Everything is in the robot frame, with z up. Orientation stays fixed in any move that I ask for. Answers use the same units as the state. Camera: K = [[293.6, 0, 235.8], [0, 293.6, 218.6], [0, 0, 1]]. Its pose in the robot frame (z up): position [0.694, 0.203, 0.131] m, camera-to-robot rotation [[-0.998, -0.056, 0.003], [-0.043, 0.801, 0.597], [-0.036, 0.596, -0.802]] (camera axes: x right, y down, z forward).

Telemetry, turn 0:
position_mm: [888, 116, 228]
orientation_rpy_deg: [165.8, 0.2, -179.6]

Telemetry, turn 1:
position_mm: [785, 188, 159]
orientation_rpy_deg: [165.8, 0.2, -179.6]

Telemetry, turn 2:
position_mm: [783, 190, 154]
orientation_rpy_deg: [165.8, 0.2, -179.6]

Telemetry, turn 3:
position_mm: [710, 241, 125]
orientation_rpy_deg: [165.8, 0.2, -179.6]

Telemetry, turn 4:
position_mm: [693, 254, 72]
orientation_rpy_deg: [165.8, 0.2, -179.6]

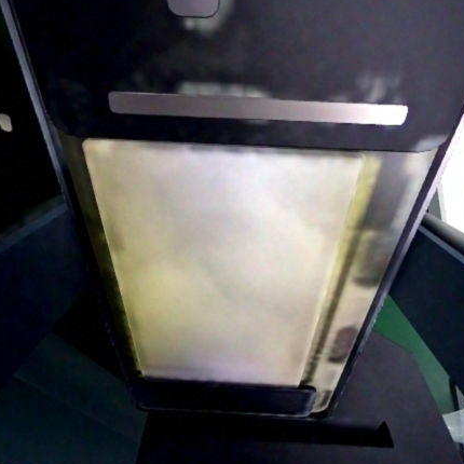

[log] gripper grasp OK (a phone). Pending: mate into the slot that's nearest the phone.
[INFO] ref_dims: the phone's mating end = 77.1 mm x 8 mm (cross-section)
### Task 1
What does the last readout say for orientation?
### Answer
[165.8, 0.2, -179.6]
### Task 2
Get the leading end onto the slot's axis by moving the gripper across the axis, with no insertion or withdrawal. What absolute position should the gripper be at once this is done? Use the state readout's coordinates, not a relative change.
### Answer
[663, 254, 73]
